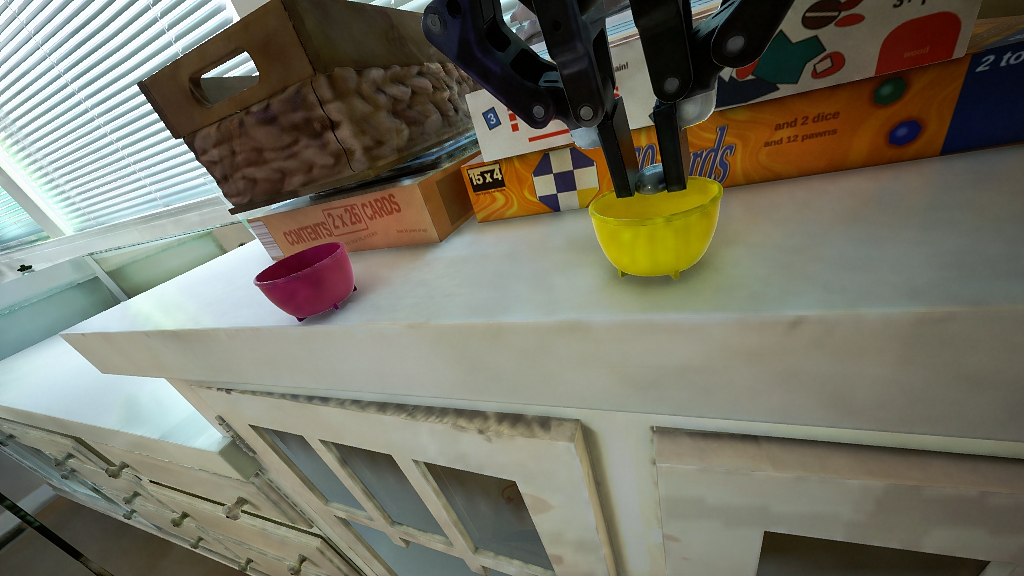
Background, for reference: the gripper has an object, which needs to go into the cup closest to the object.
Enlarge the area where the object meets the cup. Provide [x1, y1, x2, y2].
[540, 30, 810, 300]
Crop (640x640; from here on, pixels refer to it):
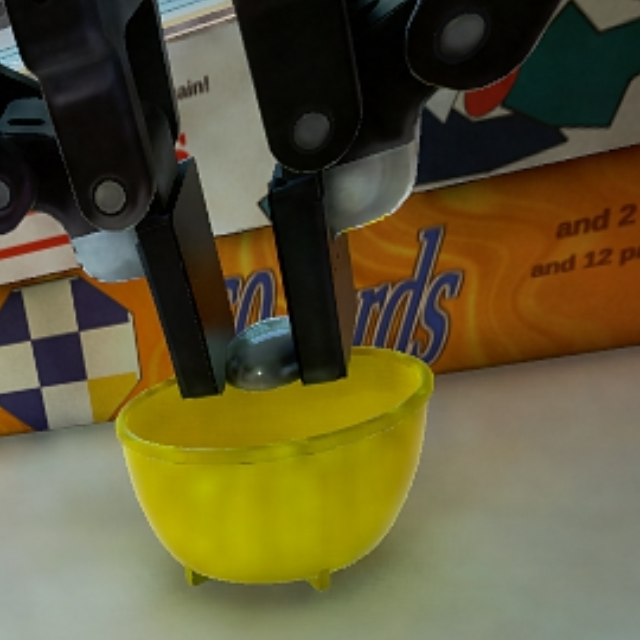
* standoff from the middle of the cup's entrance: 5.0 mm

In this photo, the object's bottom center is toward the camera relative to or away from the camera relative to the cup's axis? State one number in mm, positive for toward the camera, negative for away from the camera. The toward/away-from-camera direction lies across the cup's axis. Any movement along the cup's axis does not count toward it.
0.6
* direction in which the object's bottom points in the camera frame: [0.45, 0.63, 0.64]
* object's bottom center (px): (274, 368)

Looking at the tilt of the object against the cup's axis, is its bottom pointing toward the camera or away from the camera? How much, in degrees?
away, 17 degrees

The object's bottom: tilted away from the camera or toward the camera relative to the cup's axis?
away
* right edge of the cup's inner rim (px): (418, 370)
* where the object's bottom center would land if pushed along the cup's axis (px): (275, 393)
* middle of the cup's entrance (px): (262, 394)

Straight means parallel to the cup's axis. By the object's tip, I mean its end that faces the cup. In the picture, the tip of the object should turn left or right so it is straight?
left
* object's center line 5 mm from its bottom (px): (269, 347)
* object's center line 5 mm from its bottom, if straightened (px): (272, 343)
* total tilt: 19 degrees
